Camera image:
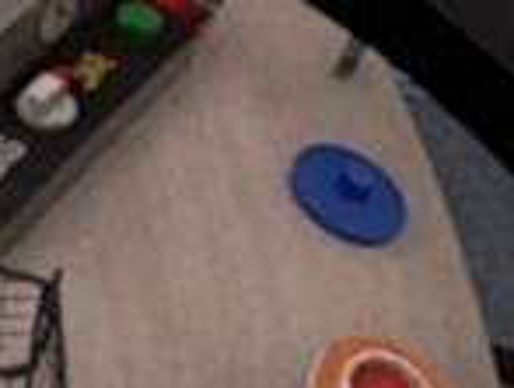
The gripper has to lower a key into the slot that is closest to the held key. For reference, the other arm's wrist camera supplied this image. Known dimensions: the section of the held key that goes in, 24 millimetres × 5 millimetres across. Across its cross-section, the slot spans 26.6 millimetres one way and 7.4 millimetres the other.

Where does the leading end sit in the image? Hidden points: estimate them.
(195, 10)

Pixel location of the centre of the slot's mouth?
(168, 10)

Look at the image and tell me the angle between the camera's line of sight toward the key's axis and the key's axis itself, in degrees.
58 deg

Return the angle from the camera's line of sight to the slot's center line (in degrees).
54 deg

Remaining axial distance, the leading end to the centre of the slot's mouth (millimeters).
Hard to tell from this far: roughly 0 to 31 mm. A closer look would help.

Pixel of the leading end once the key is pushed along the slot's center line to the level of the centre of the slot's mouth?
(193, 20)

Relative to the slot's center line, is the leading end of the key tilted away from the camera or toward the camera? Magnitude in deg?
Can't tell exactly from this view: somewhere between 13 deg toward and 16 deg away. A closer look or another angle would help.

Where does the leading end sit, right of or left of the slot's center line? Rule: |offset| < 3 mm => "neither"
right

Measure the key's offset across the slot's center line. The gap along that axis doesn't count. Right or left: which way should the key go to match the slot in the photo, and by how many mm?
Left, 15 mm

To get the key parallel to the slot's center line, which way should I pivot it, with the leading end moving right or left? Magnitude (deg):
Can't tell exactly from this view: somewhere between 11 deg left and 18 deg right. A closer look or another angle would help.

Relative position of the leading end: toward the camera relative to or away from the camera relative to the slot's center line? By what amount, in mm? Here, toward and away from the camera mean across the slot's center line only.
Unclear from this view: somewhere between 6 mm toward and 11 mm away. A closer look or another angle would help.

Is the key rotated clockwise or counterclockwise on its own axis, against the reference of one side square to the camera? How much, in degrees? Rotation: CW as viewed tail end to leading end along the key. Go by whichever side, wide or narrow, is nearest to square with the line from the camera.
Can't tell exactly from this view: somewhere between 51 deg clockwise and 12 deg clockwise. A closer look or another angle would help.

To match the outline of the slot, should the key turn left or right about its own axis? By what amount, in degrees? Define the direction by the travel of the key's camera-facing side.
Unclear from this view: somewhere between 5 deg left and 34 deg right. A closer look or another angle would help.
